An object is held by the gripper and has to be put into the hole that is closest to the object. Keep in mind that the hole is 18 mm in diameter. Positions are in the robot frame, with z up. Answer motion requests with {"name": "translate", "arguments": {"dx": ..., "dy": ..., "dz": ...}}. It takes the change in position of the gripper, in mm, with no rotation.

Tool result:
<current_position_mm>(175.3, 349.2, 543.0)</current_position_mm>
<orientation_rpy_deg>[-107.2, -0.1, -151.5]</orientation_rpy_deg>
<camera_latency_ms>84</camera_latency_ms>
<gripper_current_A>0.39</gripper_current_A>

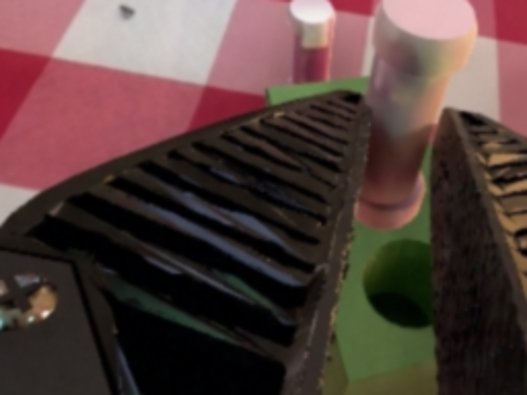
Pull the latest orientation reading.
[-107.2, -0.1, -151.5]
